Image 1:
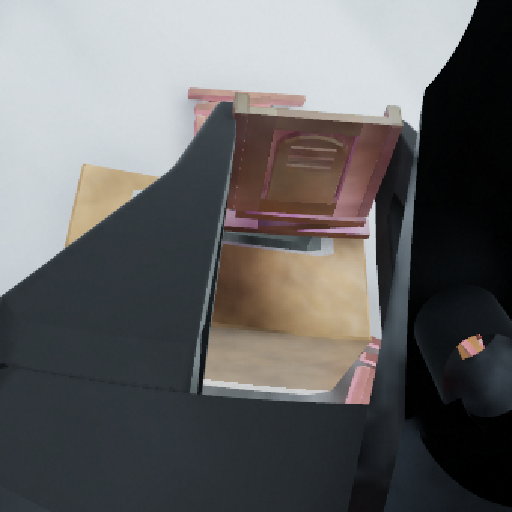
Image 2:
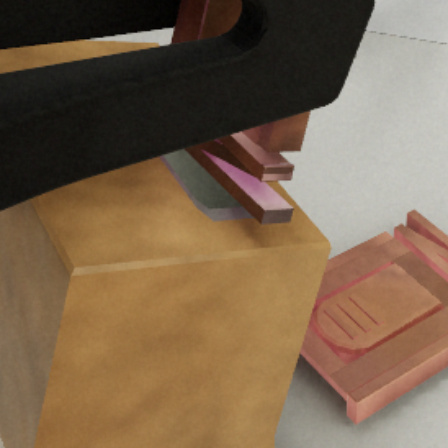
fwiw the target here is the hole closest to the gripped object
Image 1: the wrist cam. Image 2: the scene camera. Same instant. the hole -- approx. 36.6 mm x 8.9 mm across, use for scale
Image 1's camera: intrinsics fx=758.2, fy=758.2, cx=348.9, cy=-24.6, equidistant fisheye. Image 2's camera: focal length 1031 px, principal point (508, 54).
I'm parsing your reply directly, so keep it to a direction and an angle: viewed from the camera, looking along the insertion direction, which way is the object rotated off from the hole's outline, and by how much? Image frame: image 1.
counterclockwise 2°
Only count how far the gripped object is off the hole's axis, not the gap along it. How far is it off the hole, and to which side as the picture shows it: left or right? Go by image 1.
10.9 mm to the right
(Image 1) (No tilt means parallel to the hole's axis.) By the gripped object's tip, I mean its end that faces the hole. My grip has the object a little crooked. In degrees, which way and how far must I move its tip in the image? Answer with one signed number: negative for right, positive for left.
5°
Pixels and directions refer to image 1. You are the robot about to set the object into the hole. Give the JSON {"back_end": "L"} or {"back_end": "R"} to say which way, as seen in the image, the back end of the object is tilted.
{"back_end": "L"}
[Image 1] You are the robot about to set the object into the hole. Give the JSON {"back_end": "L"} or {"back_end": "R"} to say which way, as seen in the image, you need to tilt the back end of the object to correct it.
{"back_end": "R"}
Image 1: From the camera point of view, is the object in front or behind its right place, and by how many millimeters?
Behind, 2.6 mm
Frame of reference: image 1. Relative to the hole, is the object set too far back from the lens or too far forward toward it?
Too far back from the lens, 2.6 mm.
